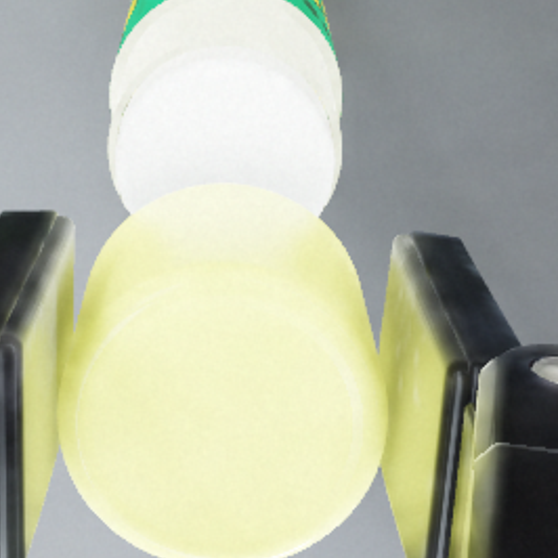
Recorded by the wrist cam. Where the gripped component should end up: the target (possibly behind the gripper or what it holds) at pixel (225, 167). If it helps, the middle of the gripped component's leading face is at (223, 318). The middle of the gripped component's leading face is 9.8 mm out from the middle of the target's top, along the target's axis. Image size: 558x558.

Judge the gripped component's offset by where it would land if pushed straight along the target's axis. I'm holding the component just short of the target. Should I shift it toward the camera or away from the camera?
I should shift it toward the camera.
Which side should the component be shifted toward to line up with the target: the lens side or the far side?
the lens side
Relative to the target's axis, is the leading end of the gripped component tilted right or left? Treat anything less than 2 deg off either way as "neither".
neither
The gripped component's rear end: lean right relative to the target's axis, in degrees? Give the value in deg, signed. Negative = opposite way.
0.1
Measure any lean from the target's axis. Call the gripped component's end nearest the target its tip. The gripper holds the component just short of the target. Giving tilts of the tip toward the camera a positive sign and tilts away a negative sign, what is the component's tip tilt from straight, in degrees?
-6.0°
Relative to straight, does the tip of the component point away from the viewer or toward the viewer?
away
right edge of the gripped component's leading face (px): (363, 320)
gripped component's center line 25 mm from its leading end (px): (222, 409)
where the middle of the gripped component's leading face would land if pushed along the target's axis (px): (224, 281)
